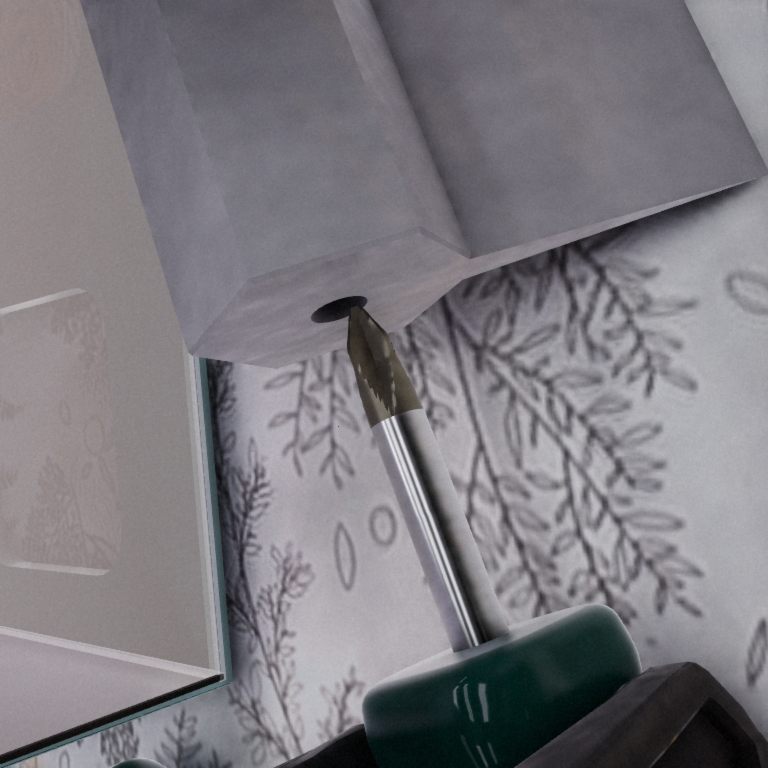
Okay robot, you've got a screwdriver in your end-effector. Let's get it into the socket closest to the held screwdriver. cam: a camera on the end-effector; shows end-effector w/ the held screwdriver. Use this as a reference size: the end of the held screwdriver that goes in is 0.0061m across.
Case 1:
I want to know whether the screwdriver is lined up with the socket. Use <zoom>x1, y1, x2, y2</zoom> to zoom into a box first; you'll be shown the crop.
<zoom>130, 140, 530, 540</zoom>
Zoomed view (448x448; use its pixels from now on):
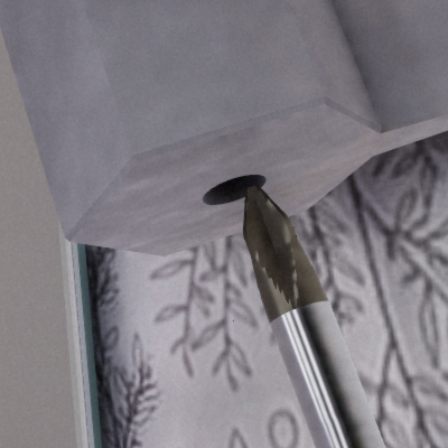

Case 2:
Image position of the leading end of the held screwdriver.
[252, 188]

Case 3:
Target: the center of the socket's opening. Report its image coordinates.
[234, 190]

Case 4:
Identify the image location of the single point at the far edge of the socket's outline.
[238, 199]

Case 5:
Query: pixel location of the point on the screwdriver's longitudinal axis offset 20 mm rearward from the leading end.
[324, 379]

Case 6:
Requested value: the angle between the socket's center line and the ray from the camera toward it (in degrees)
71°

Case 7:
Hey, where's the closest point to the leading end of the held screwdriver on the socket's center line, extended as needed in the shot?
[242, 214]

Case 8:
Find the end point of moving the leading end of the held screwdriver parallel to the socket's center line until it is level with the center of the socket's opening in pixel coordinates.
[243, 162]

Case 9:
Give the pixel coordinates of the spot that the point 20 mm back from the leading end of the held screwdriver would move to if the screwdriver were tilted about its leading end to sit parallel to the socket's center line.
[321, 380]

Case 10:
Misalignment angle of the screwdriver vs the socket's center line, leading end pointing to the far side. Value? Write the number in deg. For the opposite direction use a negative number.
-1

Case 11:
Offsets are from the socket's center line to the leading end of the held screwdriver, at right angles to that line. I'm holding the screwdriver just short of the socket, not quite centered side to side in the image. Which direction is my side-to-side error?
Rightward.

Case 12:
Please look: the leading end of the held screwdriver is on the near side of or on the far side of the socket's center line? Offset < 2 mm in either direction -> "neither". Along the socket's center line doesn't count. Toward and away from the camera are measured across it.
Near side

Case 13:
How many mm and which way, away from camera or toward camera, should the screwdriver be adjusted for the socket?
7.1 mm away from the camera.

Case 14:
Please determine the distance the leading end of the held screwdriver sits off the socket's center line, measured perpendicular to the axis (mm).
7.3 mm
